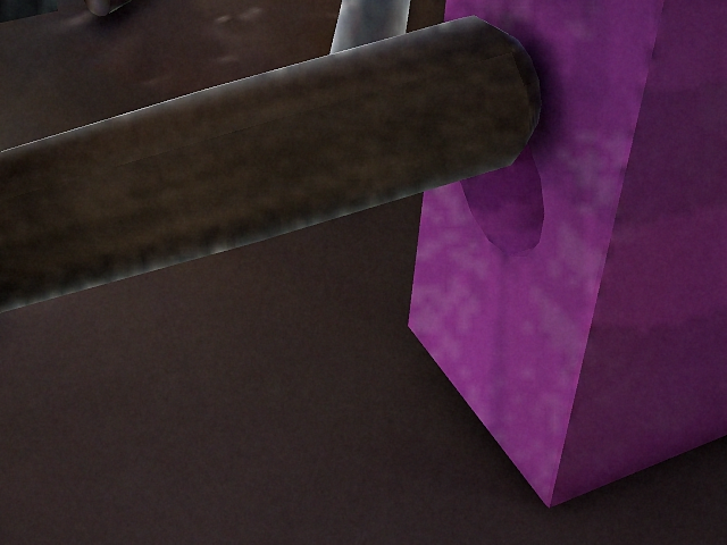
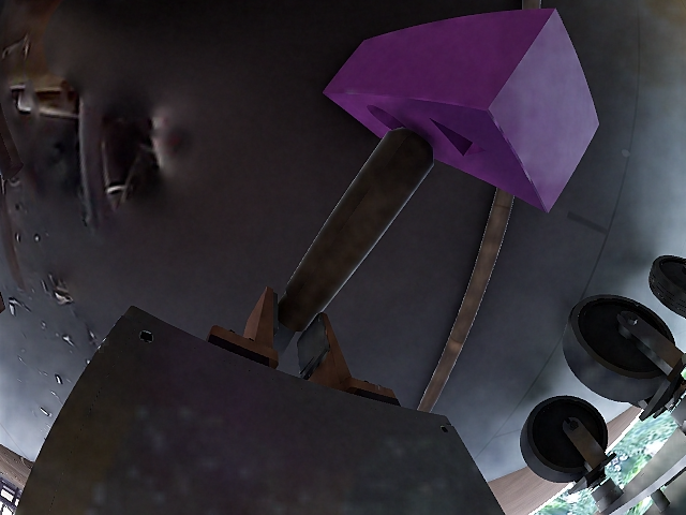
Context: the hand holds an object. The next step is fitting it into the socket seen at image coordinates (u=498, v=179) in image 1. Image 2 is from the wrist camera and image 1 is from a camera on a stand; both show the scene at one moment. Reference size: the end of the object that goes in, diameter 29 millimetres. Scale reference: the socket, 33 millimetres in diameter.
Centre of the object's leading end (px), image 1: (511, 84)
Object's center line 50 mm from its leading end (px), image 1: (271, 153)
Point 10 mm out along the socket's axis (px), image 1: (455, 192)
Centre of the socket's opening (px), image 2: (389, 121)
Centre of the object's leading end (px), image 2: (417, 139)
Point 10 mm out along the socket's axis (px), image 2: (379, 135)
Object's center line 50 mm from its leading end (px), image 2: (360, 218)
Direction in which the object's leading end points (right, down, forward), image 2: [0.56, -0.79, -0.24]
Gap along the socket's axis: 4 mm
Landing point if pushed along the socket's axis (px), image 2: (421, 133)
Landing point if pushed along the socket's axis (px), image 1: (527, 79)
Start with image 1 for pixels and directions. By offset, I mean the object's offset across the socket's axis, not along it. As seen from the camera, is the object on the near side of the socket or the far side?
near
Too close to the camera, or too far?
Too close.
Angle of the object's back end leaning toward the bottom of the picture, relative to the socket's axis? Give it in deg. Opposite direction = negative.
0.1
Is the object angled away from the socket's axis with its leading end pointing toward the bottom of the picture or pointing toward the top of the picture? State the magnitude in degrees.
Up, 0.1 degrees
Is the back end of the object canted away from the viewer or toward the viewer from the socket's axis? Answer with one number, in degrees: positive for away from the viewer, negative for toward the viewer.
-0.7
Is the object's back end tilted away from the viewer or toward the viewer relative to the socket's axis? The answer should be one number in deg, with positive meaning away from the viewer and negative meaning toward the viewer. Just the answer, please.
-0.7
